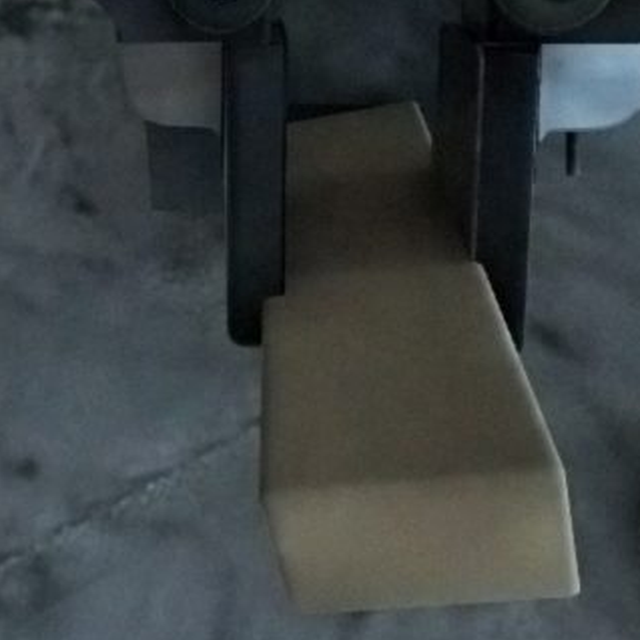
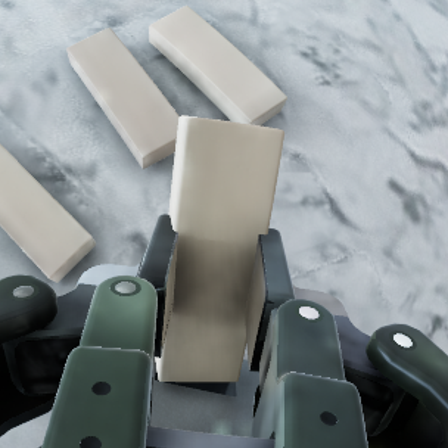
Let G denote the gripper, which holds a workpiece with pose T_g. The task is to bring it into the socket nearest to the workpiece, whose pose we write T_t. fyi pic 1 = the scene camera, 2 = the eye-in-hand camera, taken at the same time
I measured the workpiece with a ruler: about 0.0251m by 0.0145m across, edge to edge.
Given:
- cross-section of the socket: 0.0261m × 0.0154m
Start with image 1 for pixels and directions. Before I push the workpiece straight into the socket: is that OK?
No. Tilt the workpiece's tail end 6° to the left, pivoting on its leading end. Twist it 11° clockwise, as seen from its tail end. Shift the workpiece 0.7 mm to the left. Then slide it straight in.
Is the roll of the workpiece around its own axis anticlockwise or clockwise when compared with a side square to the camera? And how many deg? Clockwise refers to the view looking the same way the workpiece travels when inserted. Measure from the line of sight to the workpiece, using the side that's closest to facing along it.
Anticlockwise, 1°
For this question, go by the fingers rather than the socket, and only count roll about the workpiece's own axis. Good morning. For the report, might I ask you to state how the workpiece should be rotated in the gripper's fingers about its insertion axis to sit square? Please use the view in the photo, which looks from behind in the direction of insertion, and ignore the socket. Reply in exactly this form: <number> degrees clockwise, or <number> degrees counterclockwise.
12 degrees clockwise
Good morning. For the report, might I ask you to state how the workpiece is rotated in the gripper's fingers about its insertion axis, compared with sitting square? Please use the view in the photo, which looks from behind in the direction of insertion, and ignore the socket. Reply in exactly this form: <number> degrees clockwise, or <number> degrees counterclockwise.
12 degrees counterclockwise
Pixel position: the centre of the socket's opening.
(343,146)
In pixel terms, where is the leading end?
(347,150)
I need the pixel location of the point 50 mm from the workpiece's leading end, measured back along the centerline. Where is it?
(383,349)
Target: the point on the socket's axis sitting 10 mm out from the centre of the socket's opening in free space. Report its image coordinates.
(341,172)
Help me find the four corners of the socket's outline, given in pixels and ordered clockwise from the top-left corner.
(266,102), (424,106), (421,190), (268,182)
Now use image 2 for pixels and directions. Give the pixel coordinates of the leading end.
(195,369)
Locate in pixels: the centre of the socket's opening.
(196,374)
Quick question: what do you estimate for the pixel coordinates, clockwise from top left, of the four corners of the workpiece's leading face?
(154,356), (228,358), (239,383), (158,382)
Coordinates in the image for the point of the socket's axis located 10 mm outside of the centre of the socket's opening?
(204,348)
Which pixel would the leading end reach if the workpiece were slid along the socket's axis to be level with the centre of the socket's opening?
(194,374)
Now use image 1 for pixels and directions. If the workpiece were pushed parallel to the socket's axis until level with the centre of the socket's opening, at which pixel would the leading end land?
(347,145)
